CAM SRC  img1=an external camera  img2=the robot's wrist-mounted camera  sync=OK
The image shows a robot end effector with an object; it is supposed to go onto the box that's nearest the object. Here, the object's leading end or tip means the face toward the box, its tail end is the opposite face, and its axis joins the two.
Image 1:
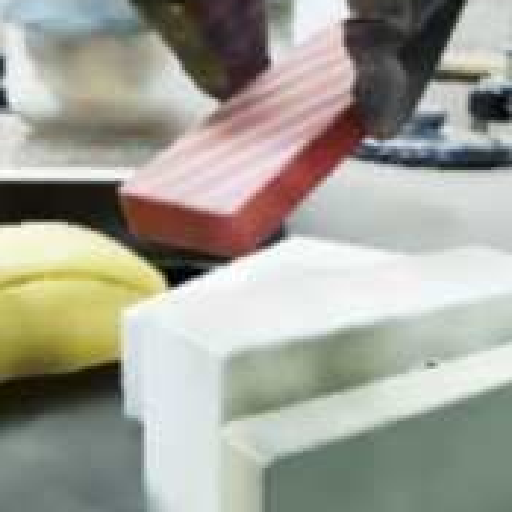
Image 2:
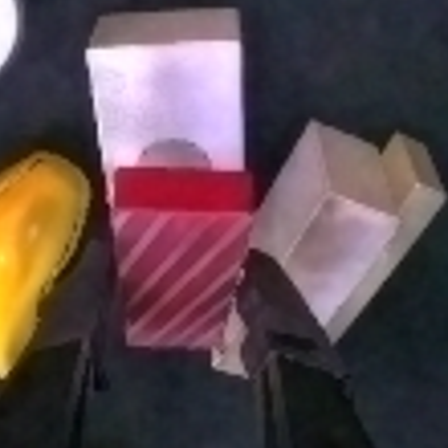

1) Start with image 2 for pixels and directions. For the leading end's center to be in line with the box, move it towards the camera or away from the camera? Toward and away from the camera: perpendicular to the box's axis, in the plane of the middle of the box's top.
towards

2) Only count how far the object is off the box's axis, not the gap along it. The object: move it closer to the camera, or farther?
Closer

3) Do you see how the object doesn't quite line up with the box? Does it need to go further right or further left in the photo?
It needs to go further left.

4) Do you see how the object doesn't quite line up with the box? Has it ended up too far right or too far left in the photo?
It's ended up too far right.

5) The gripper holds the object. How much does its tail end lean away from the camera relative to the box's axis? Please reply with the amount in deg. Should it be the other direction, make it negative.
24

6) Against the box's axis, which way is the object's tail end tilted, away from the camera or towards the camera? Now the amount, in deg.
24° away

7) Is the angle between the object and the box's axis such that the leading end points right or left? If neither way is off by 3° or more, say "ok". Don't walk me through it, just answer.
ok

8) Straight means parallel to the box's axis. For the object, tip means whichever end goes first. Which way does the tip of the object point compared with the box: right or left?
Left

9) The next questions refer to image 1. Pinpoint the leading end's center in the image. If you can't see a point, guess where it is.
[303, 137]

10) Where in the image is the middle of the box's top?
[294, 276]

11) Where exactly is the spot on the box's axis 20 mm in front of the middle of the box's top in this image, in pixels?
[298, 179]

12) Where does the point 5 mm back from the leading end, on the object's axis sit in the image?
[298, 114]

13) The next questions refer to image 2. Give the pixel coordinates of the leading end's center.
[178, 256]

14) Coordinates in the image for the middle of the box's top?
[174, 172]

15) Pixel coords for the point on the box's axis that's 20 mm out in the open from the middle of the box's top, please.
[170, 222]

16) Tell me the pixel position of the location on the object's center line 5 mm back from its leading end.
[178, 277]

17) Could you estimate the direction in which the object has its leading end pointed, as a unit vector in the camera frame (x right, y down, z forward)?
[0.02, -0.89, 0.46]

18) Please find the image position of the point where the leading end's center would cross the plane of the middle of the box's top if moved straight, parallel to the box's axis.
[183, 181]

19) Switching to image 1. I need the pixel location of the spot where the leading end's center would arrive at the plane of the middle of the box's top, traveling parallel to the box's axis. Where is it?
[296, 280]
